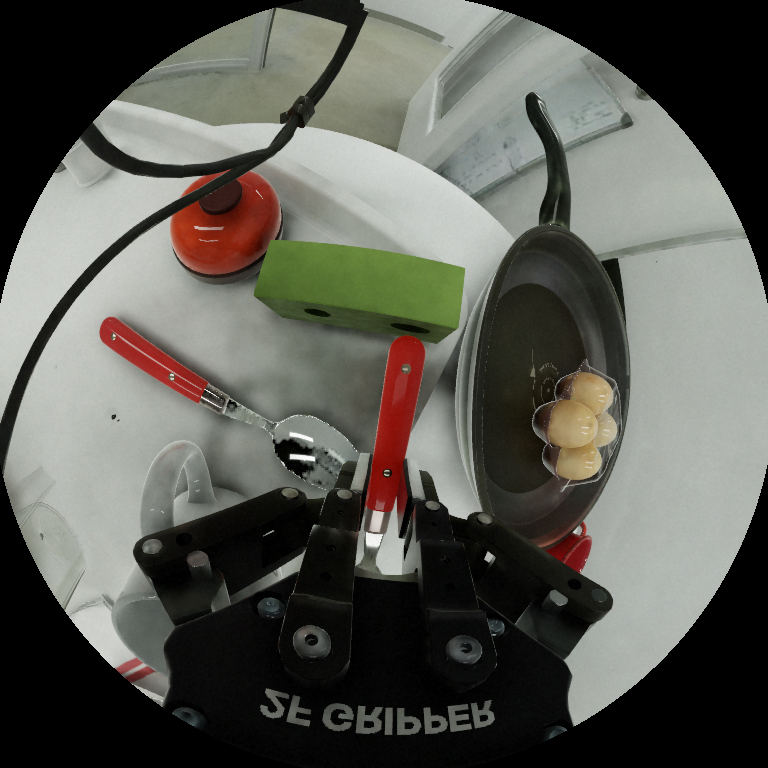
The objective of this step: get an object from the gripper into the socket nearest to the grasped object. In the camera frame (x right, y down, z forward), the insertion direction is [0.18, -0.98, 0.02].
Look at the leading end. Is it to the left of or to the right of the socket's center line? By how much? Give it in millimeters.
right, 0.6 mm

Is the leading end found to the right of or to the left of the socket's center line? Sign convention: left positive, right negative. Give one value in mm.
-0.6
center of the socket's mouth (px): (410, 328)
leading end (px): (410, 336)
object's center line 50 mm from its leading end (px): (392, 438)
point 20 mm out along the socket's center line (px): (403, 369)
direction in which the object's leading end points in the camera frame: [0.17, -0.98, 0.02]
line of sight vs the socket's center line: 76.4 degrees
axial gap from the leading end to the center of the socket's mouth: 3.3 mm
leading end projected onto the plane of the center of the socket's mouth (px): (411, 329)
